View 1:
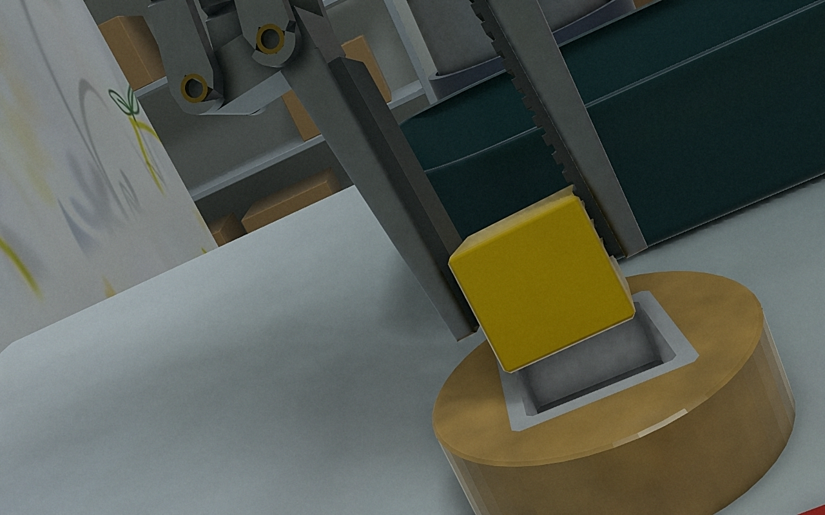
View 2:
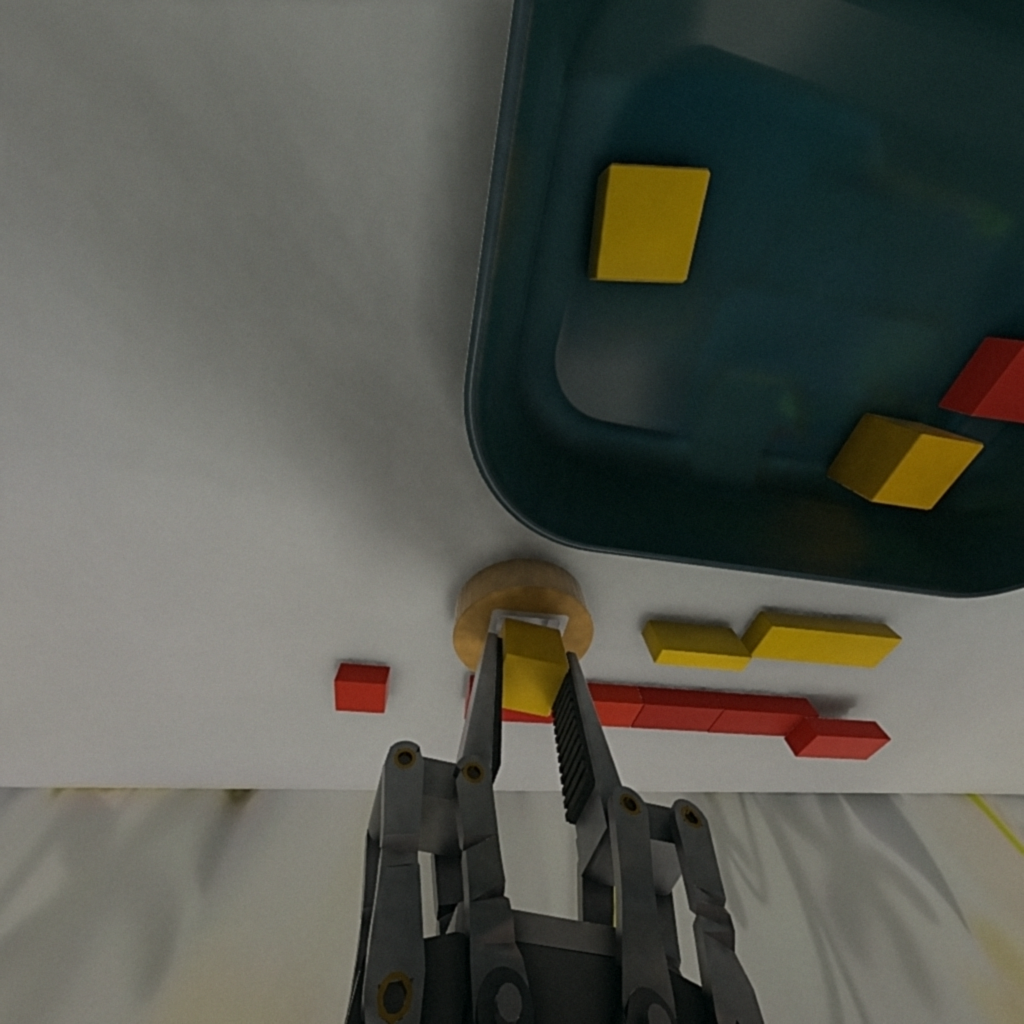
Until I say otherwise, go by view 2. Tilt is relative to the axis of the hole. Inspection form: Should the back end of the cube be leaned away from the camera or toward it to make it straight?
The back end should be leaned 12° away from the camera.

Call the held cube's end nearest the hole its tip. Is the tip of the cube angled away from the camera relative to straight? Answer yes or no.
yes

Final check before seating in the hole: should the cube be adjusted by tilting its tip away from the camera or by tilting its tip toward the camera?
It should be adjusted by tilting its tip 12° toward the camera.

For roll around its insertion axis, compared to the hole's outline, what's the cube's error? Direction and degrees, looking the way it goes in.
Clockwise 6°

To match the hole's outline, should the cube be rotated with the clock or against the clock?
against

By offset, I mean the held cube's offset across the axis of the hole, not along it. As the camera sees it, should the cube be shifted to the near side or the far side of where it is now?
the far side

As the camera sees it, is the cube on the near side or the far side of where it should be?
the near side
